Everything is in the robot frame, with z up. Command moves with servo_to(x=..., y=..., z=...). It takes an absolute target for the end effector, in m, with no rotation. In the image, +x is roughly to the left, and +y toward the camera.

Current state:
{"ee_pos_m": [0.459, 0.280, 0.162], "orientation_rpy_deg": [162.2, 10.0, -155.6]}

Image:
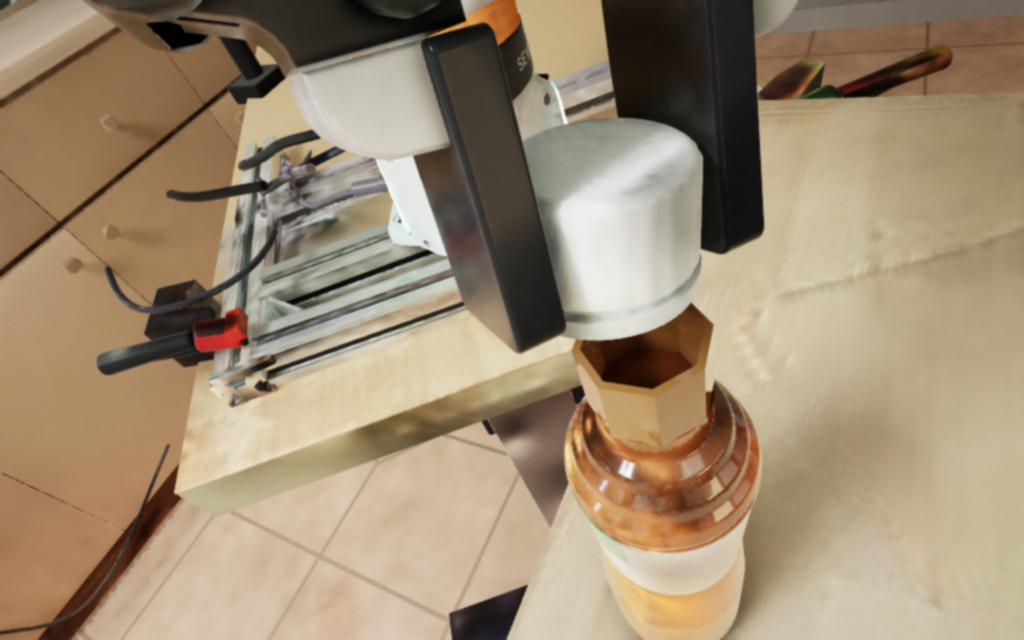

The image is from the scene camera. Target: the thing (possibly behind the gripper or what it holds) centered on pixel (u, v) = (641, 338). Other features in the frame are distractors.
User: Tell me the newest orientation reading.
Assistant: [162.2, 10.0, -155.6]
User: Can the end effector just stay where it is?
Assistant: servo_to(x=0.459, y=0.280, z=0.162)
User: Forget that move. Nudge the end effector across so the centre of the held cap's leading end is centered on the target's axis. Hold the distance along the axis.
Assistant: servo_to(x=0.454, y=0.281, z=0.162)
